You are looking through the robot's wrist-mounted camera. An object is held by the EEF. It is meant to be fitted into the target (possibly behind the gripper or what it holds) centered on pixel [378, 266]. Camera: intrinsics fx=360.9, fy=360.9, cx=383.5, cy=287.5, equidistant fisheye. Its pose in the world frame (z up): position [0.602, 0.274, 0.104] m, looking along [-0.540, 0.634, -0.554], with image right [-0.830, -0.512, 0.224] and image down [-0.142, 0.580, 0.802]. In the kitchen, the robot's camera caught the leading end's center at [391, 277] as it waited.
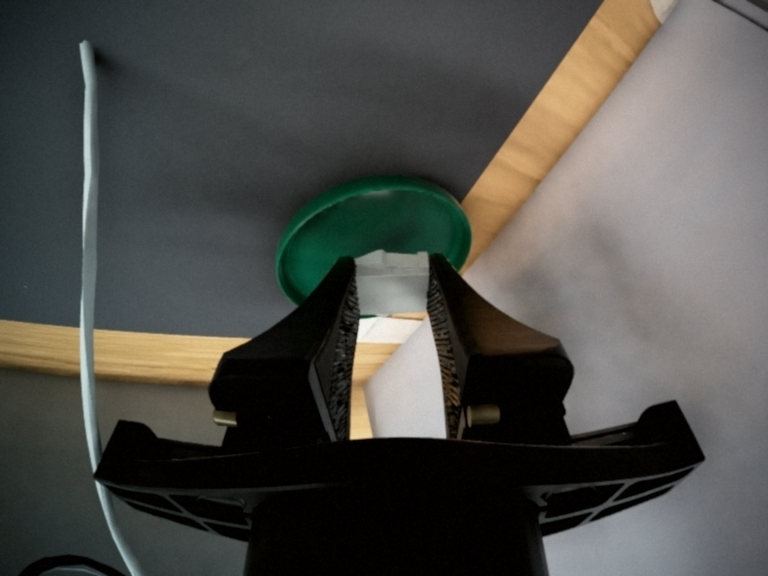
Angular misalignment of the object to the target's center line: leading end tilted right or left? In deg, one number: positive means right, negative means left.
11.2
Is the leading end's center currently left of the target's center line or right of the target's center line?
Right
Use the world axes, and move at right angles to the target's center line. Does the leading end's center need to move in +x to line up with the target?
No
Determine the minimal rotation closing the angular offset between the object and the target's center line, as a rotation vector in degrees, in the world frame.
[2, -13, 0]
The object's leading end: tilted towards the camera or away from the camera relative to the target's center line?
Away
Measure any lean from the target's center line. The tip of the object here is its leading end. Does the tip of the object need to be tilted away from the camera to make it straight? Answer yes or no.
no
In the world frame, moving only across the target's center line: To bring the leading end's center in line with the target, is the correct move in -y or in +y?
+y
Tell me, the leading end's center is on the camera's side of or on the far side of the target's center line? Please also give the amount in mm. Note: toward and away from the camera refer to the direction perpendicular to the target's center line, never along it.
Camera's side, 14 mm
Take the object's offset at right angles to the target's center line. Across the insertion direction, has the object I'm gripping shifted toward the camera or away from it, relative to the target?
It has shifted toward the camera.
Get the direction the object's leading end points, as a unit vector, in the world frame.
[-0.23, -0.03, -0.97]
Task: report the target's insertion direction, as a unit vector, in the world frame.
[0.00, 0.00, -1.00]
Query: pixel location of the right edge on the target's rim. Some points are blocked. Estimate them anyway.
[469, 240]
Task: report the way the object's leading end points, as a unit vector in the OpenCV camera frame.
[-0.01, -0.76, 0.64]
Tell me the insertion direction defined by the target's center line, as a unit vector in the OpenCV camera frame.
[-0.22, -0.80, 0.55]
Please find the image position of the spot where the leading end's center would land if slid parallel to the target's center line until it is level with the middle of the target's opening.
[381, 244]
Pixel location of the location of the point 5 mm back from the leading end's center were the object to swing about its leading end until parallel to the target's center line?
[394, 287]
